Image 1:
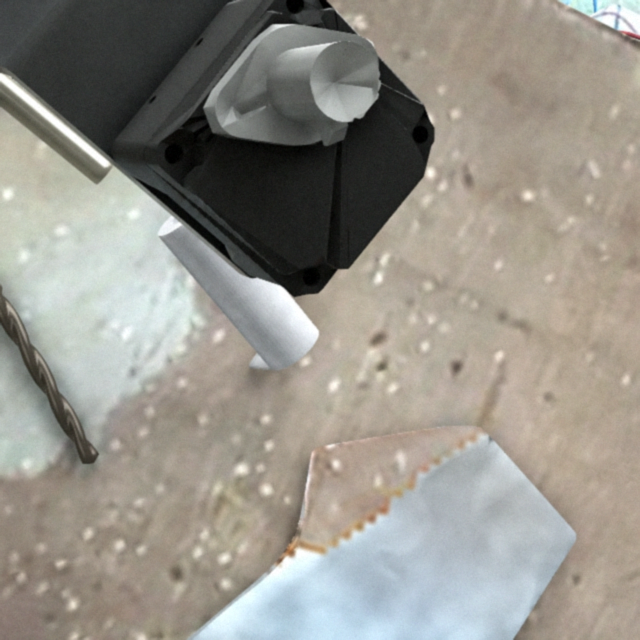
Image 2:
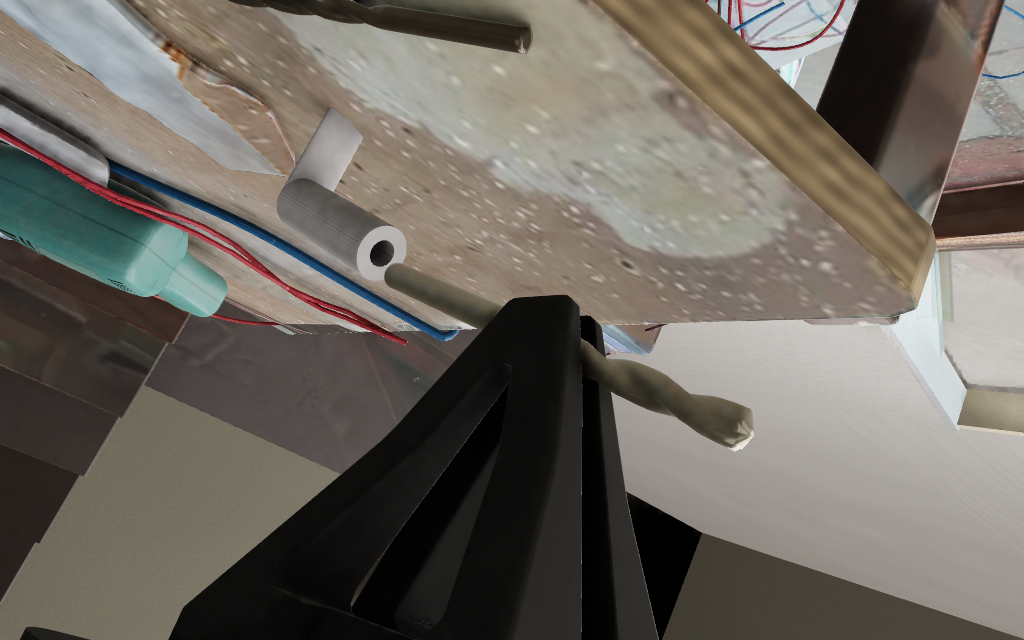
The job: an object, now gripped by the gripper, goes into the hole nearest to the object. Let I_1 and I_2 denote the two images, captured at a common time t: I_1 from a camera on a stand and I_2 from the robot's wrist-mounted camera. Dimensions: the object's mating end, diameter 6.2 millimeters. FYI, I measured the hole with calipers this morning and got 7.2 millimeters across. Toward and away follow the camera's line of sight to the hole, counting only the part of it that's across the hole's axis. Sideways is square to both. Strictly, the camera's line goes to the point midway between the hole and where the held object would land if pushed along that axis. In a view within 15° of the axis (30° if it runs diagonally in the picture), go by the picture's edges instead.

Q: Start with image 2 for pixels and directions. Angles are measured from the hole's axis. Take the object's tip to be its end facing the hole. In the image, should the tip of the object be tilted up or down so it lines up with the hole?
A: up
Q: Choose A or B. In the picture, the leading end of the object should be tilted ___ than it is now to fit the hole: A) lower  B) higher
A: B
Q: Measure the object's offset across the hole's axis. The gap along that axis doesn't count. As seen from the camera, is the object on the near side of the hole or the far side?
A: near
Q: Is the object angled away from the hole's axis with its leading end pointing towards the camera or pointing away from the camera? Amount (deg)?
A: 10° away
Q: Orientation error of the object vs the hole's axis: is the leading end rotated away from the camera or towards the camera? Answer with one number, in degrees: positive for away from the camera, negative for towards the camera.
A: 10
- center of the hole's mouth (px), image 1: [182, 214]
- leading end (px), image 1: [105, 174]
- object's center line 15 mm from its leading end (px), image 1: [50, 129]
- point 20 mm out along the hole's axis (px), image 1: [127, 147]
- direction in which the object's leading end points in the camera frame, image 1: [0.72, 0.60, 0.34]
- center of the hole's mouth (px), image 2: [382, 253]
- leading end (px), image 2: [396, 275]
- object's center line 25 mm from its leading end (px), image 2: [453, 301]
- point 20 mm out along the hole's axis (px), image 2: [427, 281]
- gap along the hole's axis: 19.2 mm
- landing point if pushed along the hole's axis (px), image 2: [352, 248]
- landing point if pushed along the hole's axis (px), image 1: [160, 239]
